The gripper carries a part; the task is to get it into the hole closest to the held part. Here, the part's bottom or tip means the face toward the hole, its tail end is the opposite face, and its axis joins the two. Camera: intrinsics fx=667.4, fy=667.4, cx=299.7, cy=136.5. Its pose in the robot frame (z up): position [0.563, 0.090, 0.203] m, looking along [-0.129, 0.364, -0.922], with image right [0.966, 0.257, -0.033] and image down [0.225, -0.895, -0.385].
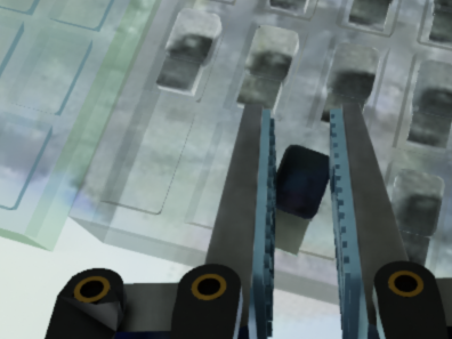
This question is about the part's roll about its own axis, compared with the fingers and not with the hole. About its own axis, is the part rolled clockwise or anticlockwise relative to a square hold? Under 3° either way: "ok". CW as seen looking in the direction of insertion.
Clockwise
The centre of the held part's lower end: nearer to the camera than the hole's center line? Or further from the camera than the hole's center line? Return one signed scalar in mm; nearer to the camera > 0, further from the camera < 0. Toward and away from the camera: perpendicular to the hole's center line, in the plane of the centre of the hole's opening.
3.2
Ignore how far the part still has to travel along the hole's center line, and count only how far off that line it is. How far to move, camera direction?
3.2 mm away from the camera.
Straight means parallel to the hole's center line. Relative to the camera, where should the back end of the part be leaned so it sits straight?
Away from the camera
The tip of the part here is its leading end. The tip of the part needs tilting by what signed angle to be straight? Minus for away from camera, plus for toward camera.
+6°
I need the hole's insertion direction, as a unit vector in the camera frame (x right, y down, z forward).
[0.03, 0.38, 0.92]
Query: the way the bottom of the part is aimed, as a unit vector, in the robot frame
[-0.05, 0.10, -0.99]
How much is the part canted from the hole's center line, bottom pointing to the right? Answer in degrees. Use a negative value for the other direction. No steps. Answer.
-1
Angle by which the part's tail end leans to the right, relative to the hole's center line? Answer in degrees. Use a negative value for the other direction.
1
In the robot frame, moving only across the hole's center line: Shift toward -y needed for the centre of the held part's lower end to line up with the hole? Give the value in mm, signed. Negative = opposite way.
-5.4
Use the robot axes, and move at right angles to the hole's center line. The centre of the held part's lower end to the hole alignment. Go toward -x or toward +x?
+x
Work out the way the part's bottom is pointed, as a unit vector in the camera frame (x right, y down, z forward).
[0.01, 0.28, 0.96]
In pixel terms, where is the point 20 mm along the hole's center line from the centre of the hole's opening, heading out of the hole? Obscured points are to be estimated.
(318, 175)
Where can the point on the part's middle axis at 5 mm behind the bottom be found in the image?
(294, 198)
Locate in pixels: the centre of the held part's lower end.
(295, 202)
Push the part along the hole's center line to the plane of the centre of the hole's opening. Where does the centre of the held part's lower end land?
(296, 210)
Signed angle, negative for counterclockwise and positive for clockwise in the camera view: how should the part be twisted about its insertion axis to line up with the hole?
-5°
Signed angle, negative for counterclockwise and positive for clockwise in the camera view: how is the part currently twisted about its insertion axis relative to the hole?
5°
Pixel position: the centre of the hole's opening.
(319, 197)
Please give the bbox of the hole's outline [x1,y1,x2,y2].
[272, 138, 364, 261]
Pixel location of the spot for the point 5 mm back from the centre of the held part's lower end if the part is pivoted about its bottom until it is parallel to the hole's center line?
(294, 196)
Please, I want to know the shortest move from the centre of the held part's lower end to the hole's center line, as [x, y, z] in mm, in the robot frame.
[5.7, 5.4, 0.0]
